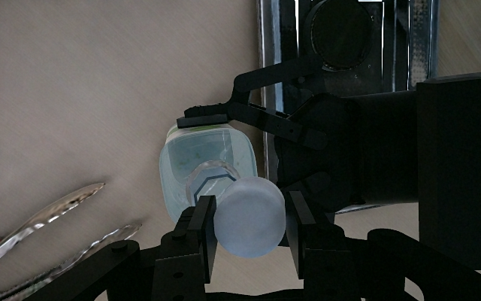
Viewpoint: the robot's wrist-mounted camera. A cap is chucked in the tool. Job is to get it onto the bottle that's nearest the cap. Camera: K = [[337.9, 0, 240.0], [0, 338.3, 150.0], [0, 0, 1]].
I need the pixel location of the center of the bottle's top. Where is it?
(220,200)
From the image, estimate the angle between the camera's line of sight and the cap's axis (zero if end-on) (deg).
22
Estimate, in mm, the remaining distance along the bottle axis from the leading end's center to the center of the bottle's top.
8.6 mm
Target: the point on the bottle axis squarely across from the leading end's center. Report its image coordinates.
(224,205)
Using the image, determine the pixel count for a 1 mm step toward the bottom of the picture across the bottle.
1.9
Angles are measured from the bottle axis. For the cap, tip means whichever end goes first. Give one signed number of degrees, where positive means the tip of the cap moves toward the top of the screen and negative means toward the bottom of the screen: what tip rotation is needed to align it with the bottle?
-2
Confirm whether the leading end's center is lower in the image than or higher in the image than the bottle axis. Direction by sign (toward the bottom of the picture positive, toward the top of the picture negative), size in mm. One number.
2.4
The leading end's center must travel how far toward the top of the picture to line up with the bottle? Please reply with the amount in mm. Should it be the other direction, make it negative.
2.4
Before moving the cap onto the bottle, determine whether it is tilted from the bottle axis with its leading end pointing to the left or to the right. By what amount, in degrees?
16° right
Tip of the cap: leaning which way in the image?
Right
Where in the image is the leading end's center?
(252,207)
